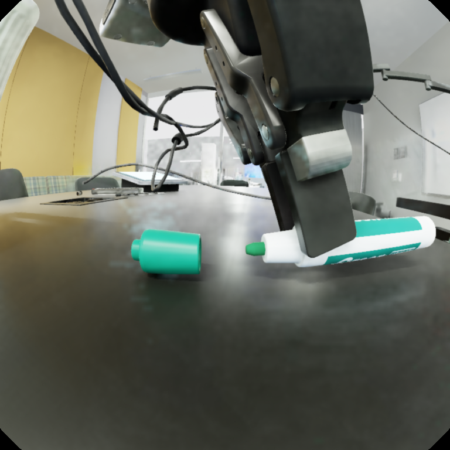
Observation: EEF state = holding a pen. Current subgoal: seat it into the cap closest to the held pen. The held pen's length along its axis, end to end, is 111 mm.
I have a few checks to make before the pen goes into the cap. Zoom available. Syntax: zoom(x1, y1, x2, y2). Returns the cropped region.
zoom(150, 180, 320, 350)
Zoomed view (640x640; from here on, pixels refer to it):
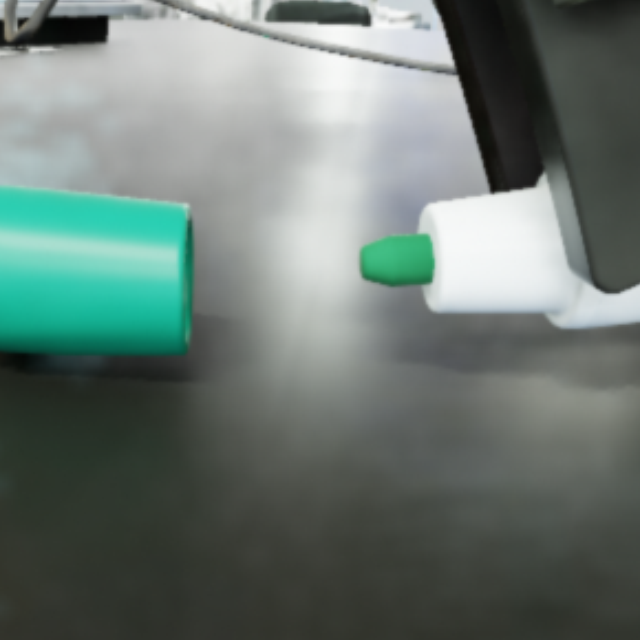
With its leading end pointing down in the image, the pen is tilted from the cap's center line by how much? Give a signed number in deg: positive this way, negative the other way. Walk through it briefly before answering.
Leading end at (360, 262)
10 mm back along its center line: (456, 256)
If it were straight, that would be at (456, 264)
The difference has a component of 7.9 px up in the image
At about 9.79 px/mm, that's 7.9 / 9.79 = 0.8 mm
Its tail end leans asin(0.8 / 10) = 5° that way, so its leading end points down in the image
So: 5
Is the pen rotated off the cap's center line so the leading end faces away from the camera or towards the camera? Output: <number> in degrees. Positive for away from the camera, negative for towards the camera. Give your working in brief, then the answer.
Leading end at (360, 262)
10 mm back along its center line: (456, 256)
If it were straight, that would be at (456, 264)
The difference has a component of 0.1 px away from the camera
At about 2.56 px/mm, that's 0.1 / 2.56 = 0.0 mm
Its tail end leans asin(0.0 / 10) = 0° that way
So: 0
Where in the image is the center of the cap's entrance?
(188, 279)
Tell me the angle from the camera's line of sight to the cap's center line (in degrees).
86°
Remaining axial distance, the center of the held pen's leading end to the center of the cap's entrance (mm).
17.4 mm
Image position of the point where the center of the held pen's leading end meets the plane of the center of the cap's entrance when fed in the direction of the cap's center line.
(185, 258)
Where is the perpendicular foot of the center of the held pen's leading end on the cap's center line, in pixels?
(354, 284)
